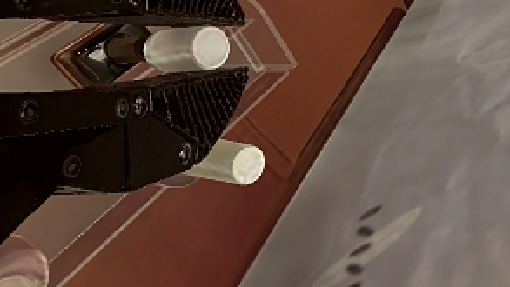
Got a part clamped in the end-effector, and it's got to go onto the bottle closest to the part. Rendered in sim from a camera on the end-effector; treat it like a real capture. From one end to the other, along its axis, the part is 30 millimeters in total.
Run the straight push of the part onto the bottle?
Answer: No. Tilt the part's tail end 5 degrees toward the camera, pivoting on its leading end. Move the part 0.0019 m up in the image and 0.0035 m away from the camera. Then push it straight on.
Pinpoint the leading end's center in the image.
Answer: (165,50)
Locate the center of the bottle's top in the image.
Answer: (148,47)
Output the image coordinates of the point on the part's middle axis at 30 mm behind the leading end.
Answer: (211,47)
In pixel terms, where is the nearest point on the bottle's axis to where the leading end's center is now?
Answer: (173,45)
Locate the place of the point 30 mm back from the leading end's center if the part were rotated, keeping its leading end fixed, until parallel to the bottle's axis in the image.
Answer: (204,47)
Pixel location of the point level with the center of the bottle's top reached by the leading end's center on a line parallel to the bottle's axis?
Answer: (140,52)
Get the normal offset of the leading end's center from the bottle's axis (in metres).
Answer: 0.0040 m
